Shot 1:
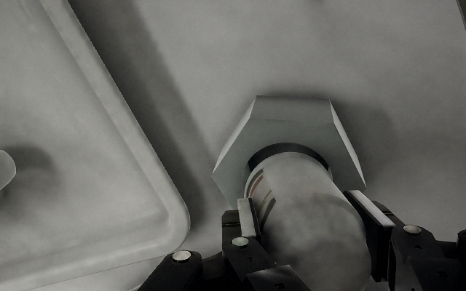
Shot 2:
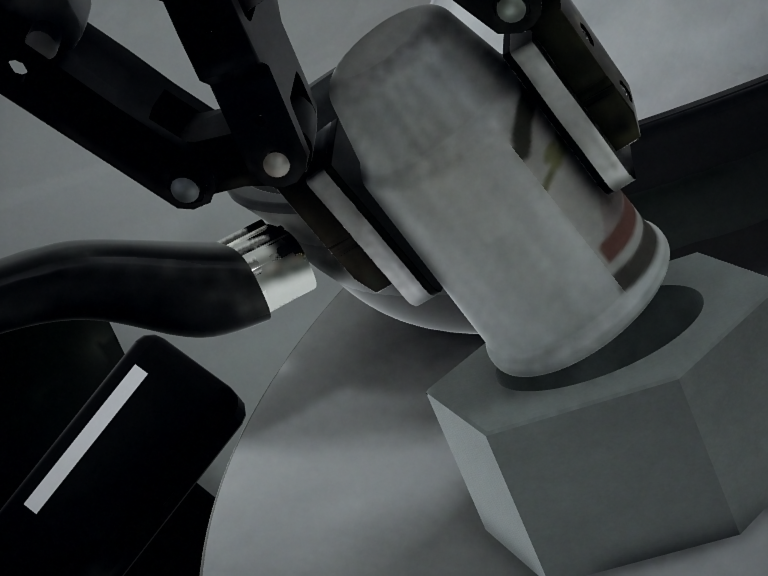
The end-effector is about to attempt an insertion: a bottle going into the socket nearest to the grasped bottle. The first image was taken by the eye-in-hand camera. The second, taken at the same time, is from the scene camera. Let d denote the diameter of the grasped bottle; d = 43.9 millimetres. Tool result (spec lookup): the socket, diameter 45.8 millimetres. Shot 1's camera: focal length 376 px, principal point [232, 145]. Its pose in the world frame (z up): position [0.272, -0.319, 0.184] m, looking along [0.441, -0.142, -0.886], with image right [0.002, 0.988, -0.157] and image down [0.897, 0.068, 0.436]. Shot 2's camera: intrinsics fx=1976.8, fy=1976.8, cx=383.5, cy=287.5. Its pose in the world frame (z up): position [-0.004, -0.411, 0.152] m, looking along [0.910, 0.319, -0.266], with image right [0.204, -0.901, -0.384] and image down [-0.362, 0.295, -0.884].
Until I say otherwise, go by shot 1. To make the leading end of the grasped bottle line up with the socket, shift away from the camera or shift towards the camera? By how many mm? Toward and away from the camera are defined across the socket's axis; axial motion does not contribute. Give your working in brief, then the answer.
Shot 1: leading end at [288, 194], socket at [286, 182]
Shot 2: leading end at [581, 303], socket at [598, 336]
Let g be the gap along the axis, d the offset away from shot 1's camera, and s the offset to the right in shot 1
s ≈ 1.0 mm
In shot 1 it looks 5.4 mm out along the axis: 0.52 g + 0.85 d = 5.4
In shot 2 it looks 7.7 mm out along the axis: 0.94 g + 0.32 d + 0.07 s = 7.7
Solving: g = 7.5 mm, d = 1.8 mm
Answer: towards, 1.8 mm

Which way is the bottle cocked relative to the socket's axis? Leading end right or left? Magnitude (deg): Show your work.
Leading end at [288, 194]
50 mm back along its center line: [313, 243]
If it were straight, that would be at [284, 266]
The difference has a component of 27.3 px right
At about 2.73 px/mm, that's 27.3 / 2.73 = 10.0 mm
Its tail end leans asin(10.0 / 50) = 12° that way, so its leading end points left
Answer: left, 12 degrees

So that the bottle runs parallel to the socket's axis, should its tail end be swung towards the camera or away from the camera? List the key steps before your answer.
Leading end at [288, 194]
50 mm back along its center line: [313, 243]
If it were straight, that would be at [284, 266]
The difference has a component of 22.2 px towards the camera
At about 2.07 px/mm, that's 22.2 / 2.07 = 10.7 mm
Its tail end leans asin(10.7 / 50) = 12° that way, so its leading end points away from the camera
Answer: away

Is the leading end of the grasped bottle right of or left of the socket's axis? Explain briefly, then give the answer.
Leading end at [288, 194], socket at [286, 182]
Gap along the axis ≈ 7.5 mm
Pushed straight in, it lands at [288, 186]
Its miss has a component of 2.1 px right
Scale that way ≈ 1.97 px/mm
Offset = 2.1 / 1.97 = 1.1 mm
Answer: right
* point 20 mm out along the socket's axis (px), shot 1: [285, 205]
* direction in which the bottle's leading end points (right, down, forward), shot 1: [-0.04, -0.24, 0.97]
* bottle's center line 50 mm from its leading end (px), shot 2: [442, 124]
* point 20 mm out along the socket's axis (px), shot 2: [563, 250]
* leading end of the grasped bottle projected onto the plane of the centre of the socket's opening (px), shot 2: [594, 334]
